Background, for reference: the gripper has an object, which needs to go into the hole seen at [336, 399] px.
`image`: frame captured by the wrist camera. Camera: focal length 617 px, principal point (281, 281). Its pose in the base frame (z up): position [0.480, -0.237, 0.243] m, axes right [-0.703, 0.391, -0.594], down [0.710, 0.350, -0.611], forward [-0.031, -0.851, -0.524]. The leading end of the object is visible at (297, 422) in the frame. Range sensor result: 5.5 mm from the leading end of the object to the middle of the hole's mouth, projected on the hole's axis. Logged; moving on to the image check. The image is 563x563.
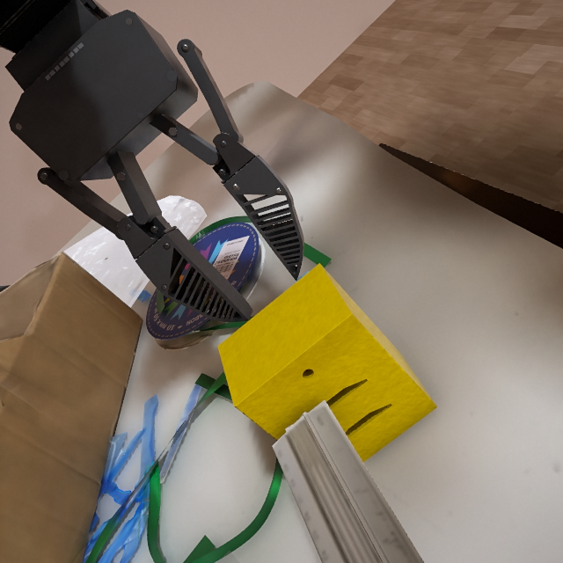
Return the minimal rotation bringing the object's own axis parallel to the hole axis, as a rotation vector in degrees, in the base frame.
[-3, 1, -5]
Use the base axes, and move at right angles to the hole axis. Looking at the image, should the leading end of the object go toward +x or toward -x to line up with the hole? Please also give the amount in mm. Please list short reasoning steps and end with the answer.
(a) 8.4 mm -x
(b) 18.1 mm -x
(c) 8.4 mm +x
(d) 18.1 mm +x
Move to the right ≈ 20.3 mm, along [-0.93, 0.19, -0.31]
Move further from the camera ≈ 2.6 mm, along [0.31, -0.06, -0.95]
x: 20.3 × -0.93 + 2.6 × 0.31 = -18.1 mm
=> b
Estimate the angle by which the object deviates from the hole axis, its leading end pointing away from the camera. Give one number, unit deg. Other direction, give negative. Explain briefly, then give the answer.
Leading end at (297, 422)
50 mm back along its center line: (337, 500)
If it were straight, that would be at (331, 511)
The difference has a component of 7.0 px nearer to the camera
At about 1.69 px/mm, that's 7.0 / 1.69 = 4.1 mm
Its tail end leans asin(4.1 / 50) = 5° that way, so its leading end points further from the camera
=> 5
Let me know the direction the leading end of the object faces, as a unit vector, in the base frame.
[-0.11, -0.99, -0.06]
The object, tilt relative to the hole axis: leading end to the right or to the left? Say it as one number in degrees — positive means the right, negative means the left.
-4
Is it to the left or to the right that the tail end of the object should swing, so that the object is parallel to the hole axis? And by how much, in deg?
Left, 4°
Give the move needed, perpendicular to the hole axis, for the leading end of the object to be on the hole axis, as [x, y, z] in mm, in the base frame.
[-18.1, 3.7, -8.8]
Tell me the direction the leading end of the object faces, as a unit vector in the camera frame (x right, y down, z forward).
[-0.28, -0.39, 0.88]
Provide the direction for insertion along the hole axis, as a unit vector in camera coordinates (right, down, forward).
[-0.24, -0.48, 0.84]
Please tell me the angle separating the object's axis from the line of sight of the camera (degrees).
40°
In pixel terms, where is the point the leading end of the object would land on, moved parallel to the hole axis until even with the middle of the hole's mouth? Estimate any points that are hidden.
(294, 414)
